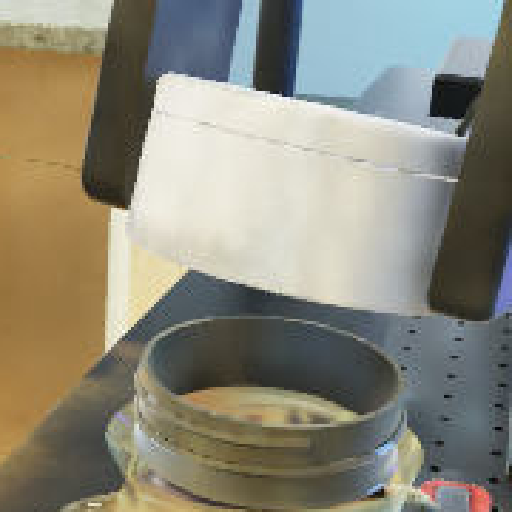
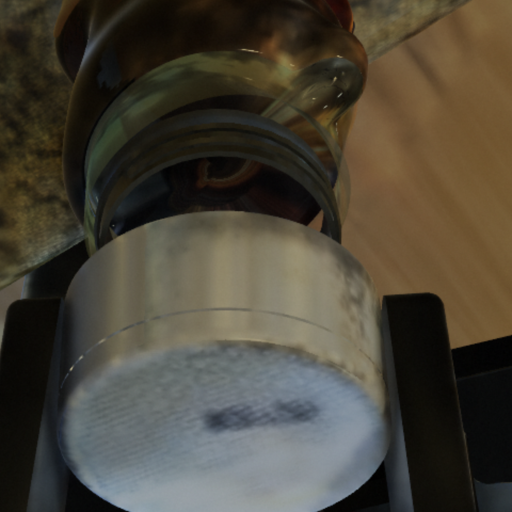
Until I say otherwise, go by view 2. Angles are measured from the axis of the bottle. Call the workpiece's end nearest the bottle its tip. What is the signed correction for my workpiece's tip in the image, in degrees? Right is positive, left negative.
-1.7°
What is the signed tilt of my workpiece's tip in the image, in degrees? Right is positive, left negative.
1.7°
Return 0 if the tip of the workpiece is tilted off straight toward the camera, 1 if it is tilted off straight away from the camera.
0
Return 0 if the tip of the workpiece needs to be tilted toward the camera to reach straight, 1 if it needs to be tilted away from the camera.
1
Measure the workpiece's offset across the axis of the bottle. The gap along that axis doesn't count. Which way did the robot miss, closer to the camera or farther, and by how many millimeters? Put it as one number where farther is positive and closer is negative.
+2 mm
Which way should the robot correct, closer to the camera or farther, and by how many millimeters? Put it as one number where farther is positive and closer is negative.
-2 mm
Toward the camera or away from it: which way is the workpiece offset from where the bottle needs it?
Away
